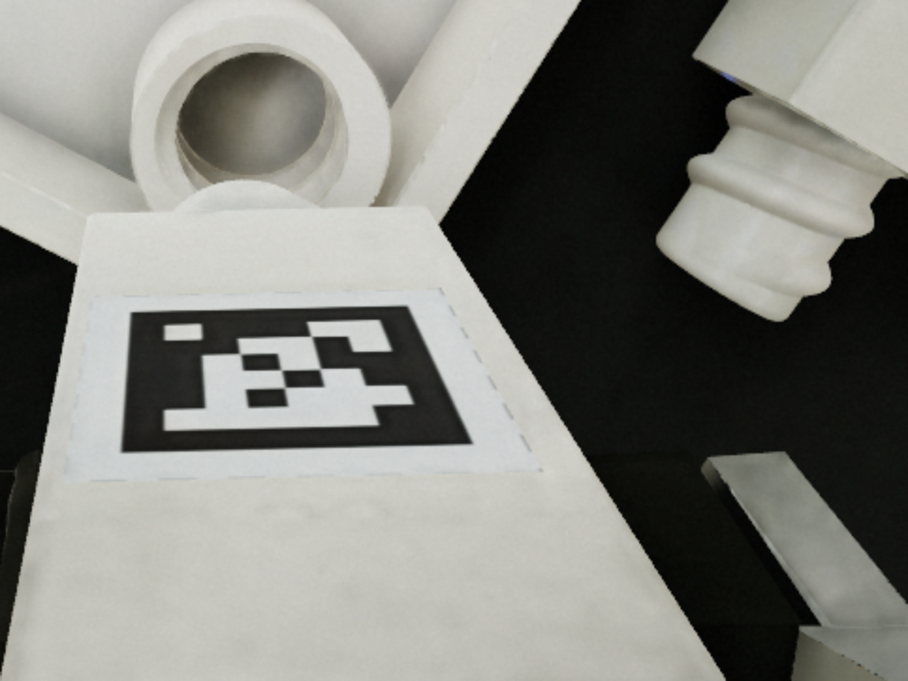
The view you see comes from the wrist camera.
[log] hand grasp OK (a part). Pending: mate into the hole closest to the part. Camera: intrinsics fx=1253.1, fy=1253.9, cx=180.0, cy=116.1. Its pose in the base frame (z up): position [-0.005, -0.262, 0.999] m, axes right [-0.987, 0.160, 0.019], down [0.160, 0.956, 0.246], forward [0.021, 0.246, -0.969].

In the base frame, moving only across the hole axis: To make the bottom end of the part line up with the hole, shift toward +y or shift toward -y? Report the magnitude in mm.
-y, 8.7 mm
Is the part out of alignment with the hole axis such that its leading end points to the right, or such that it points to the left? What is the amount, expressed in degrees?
0°
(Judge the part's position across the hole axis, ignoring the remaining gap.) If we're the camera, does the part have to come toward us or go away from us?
toward us
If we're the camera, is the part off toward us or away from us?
away from us
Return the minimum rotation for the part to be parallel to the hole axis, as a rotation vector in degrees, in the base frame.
[0, 0, 0]
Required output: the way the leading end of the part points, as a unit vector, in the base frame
[-0.01, 0.00, -1.00]
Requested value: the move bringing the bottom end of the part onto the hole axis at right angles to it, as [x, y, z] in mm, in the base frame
[-4.1, -8.7, 0.0]
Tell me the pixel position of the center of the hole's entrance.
x=254, y=137
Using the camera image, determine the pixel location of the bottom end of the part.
x=242, y=263
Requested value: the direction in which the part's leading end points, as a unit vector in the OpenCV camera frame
[-0.01, -0.25, 0.97]
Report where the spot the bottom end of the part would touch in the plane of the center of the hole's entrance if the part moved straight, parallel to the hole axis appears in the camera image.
x=231, y=208
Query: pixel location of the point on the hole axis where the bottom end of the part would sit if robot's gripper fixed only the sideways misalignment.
x=267, y=183
